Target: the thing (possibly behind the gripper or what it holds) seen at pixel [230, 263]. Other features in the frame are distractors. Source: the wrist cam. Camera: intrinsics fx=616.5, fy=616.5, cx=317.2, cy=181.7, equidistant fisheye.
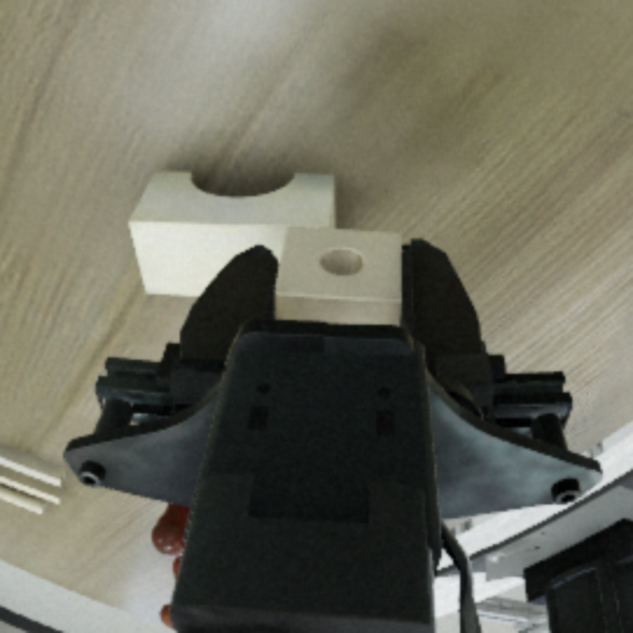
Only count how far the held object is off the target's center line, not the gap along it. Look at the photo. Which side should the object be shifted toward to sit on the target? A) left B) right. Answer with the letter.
A

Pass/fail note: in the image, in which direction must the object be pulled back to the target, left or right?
Left

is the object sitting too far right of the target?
yes

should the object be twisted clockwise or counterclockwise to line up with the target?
counterclockwise

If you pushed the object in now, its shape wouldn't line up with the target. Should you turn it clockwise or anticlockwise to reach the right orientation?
Turn it anticlockwise.

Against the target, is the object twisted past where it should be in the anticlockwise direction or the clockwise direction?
clockwise

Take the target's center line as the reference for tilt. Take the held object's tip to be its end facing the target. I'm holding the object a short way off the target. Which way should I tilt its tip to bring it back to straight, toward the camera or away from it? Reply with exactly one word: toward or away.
toward

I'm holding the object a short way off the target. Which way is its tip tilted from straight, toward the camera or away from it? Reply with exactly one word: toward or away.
away

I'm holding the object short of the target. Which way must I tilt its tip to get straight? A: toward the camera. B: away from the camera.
A

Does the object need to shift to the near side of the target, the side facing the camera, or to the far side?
far

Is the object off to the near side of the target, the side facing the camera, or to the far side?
near

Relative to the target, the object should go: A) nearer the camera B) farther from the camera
B
